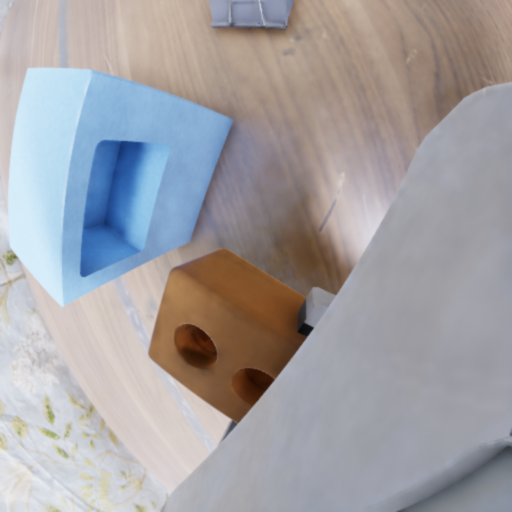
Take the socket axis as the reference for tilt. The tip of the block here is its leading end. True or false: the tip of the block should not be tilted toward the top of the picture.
True
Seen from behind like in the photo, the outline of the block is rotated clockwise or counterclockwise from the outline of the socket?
clockwise
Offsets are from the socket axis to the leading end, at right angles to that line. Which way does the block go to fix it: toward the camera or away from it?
Toward the camera, 28 mm.
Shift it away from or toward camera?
Toward
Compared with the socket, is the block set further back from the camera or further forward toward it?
Further back
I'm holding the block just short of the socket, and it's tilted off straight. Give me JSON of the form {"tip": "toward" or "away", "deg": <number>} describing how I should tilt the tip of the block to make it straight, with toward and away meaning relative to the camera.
{"tip": "toward", "deg": 3.5}
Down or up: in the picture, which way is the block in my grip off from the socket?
down
